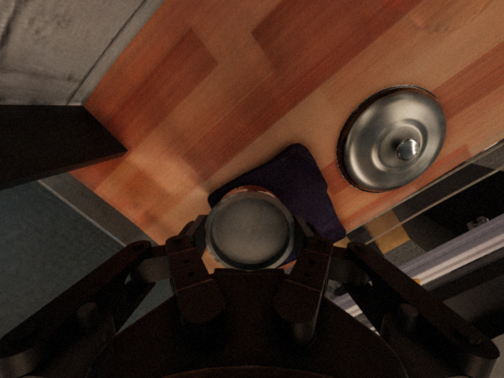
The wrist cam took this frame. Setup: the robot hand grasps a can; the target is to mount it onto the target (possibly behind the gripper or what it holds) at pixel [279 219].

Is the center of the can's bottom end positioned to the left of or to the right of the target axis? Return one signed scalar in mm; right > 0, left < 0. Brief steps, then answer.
Leading end at [250, 218], target at [279, 219]
Gap along the axis ≈ 8.3 mm
Pushed straight on, it lands at [250, 213]
Its miss has a component of 28.2 px left
Scale that way ≈ 1.07 px/mm
Offset = 28.2 / 1.07 = 26.4 mm
Answer: -26.4
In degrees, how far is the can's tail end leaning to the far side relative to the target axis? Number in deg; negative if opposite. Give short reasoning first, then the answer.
Leading end at [250, 218]
30 mm back along its center line: [249, 235]
If it were straight, that would be at [250, 240]
The difference has a component of 4.9 px to the near side
At about 1.12 px/mm, that's 4.9 / 1.12 = 4.4 mm
Its tail end leans asin(4.4 / 30) = 8° that way, so its leading end points to the far side
Answer: -8
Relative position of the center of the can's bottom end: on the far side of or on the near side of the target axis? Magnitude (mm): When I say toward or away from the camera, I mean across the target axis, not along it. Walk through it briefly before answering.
Leading end at [250, 218], target at [279, 219]
Gap along the axis ≈ 8.3 mm
Pushed straight on, it lands at [250, 213]
Its miss has a component of 9.2 px to the near side
Scale that way ≈ 0.92 px/mm
Offset = 9.2 / 0.92 = 10.0 mm
Answer: 10.0 mm to the near side
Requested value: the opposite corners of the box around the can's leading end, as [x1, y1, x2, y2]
[215, 185, 284, 249]
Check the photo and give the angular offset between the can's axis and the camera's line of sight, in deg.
23
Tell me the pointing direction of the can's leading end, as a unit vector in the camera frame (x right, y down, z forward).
[0.00, -0.25, 0.97]
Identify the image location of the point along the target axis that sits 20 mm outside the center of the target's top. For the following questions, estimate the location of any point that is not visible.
[282, 231]
